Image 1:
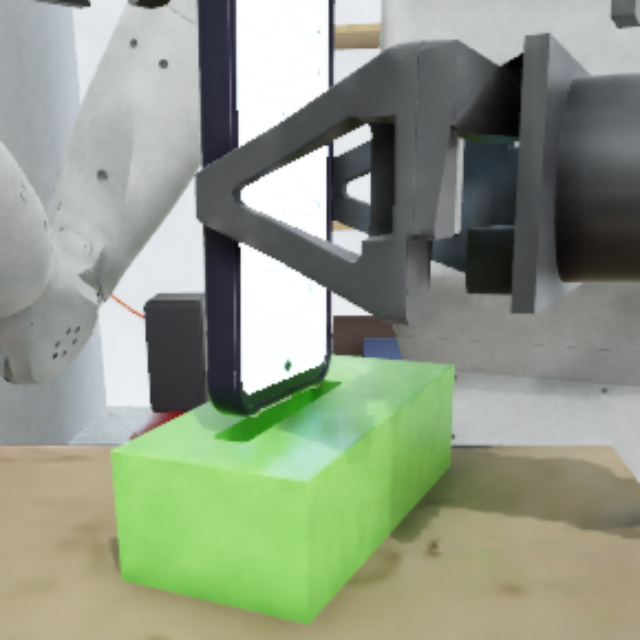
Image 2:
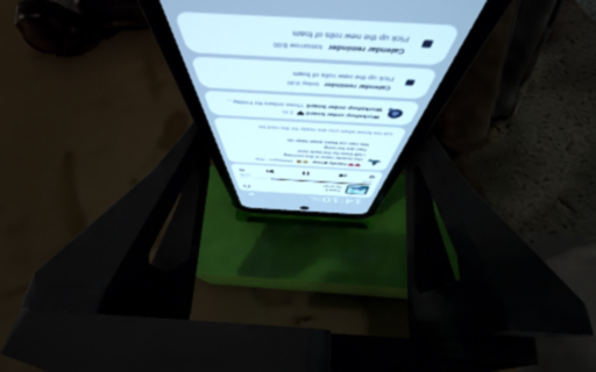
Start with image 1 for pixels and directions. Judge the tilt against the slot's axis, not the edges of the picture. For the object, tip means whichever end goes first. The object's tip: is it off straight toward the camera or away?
Toward, by 3°.
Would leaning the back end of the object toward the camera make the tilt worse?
No
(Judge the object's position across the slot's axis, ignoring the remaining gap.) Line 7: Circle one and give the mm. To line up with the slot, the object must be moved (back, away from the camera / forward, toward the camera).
Forward, toward the camera, 1.3 mm
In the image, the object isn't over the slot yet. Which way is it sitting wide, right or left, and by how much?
Left, 2.8 mm
